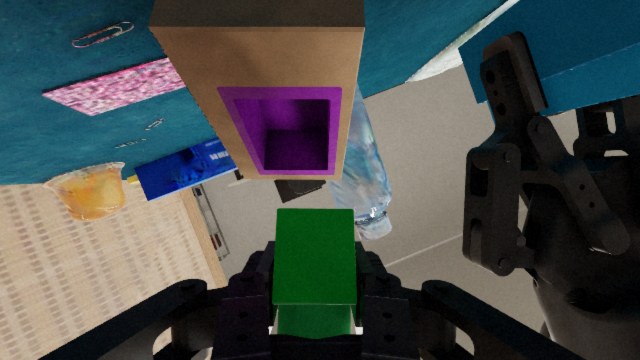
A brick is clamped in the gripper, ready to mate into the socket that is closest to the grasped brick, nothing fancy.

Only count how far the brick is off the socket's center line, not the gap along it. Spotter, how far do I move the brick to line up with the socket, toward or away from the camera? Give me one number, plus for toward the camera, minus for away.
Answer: +21.3 mm

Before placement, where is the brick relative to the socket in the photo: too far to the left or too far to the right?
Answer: It's too far to the right.

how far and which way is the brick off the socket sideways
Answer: 12.9 mm right
